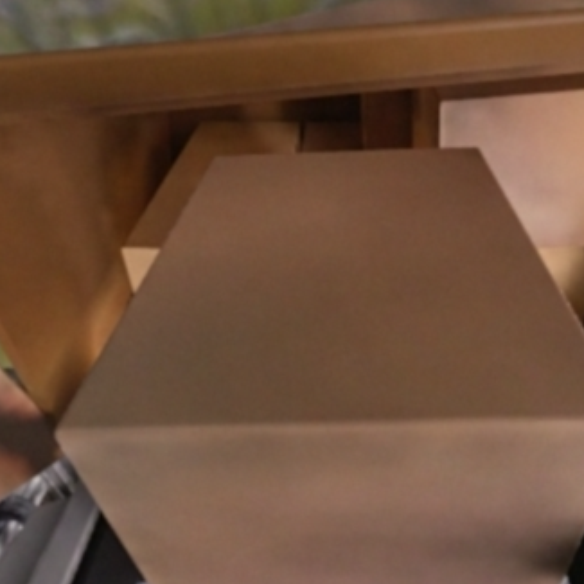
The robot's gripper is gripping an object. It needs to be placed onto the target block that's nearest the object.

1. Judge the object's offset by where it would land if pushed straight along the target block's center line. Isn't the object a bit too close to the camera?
Yes

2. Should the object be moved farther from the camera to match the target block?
Yes
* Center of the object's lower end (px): [351, 250]
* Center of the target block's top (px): [390, 111]
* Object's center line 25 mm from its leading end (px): [354, 338]
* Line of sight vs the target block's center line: 25°
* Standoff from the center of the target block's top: 87 mm
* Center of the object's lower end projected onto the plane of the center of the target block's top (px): [346, 106]
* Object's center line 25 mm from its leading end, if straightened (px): [354, 339]
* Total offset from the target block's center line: 19 mm
